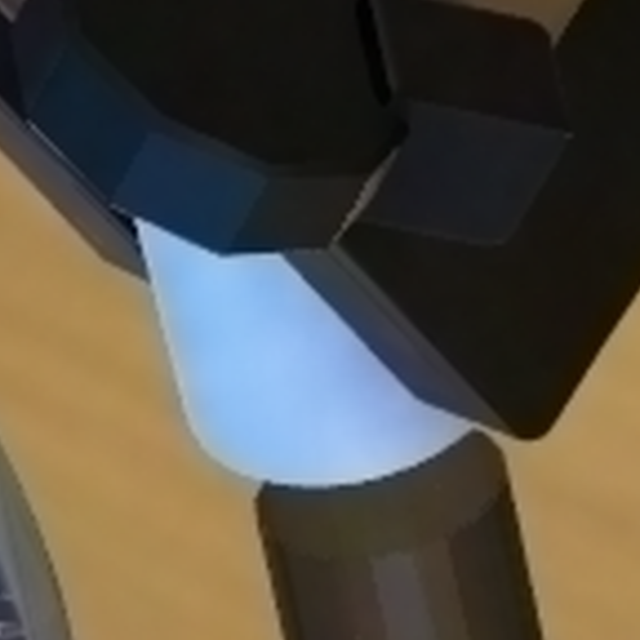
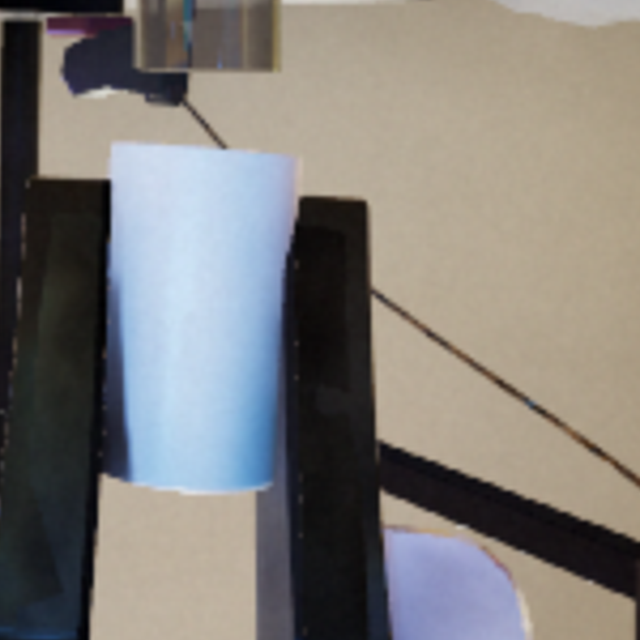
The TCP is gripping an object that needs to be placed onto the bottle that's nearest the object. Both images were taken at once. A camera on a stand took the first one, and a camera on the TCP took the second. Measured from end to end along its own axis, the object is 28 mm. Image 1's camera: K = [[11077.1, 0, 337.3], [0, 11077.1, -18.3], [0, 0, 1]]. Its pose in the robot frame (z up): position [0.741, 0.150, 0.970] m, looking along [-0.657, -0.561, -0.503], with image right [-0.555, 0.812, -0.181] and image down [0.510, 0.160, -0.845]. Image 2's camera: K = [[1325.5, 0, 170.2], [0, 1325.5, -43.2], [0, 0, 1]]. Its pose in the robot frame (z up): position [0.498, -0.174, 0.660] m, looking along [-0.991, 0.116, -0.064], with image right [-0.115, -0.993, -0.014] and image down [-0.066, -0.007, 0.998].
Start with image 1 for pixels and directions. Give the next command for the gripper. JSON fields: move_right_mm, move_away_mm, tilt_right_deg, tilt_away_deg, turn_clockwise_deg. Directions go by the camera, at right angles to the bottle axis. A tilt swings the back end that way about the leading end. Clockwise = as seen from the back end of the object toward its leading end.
{"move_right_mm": 0.3, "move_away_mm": 0.4, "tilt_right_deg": 2, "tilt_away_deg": 7, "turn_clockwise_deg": 0}
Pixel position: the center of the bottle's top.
[380, 485]
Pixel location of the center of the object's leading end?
[350, 377]
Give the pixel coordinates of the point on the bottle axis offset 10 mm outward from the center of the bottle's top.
[345, 324]
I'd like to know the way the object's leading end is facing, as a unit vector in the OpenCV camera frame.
[0.20, 0.77, 0.60]
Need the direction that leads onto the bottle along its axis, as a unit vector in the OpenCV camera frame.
[0.18, 0.85, 0.50]
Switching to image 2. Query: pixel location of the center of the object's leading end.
[207, 150]
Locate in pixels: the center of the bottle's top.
[209, 70]
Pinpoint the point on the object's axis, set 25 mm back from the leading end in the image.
[186, 441]
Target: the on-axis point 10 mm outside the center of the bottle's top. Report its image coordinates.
[207, 182]
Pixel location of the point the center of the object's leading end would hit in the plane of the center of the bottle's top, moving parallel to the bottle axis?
[208, 70]
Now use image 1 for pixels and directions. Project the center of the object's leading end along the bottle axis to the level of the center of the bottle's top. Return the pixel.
[375, 490]
